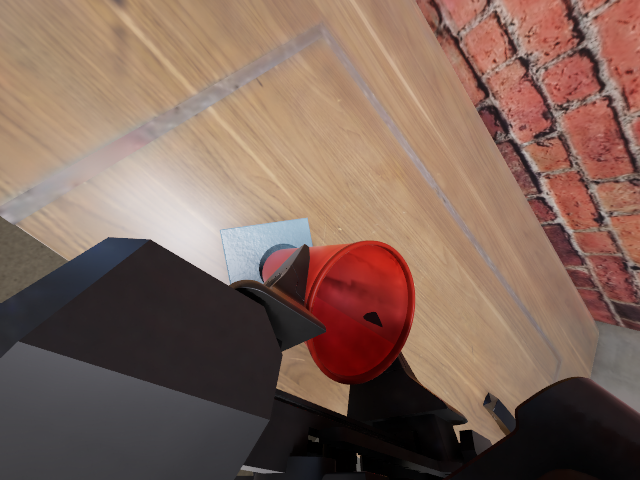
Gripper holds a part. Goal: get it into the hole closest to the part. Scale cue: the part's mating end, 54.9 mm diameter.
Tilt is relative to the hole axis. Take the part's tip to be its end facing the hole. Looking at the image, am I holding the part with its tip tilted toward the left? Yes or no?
Yes
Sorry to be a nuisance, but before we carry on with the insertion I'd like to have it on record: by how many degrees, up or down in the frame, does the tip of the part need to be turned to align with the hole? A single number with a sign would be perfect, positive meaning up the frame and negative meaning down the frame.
-4°
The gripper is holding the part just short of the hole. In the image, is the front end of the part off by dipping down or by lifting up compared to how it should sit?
up
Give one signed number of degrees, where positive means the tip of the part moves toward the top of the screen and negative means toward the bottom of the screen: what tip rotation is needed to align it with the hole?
-4
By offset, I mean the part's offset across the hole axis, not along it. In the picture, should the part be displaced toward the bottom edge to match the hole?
No
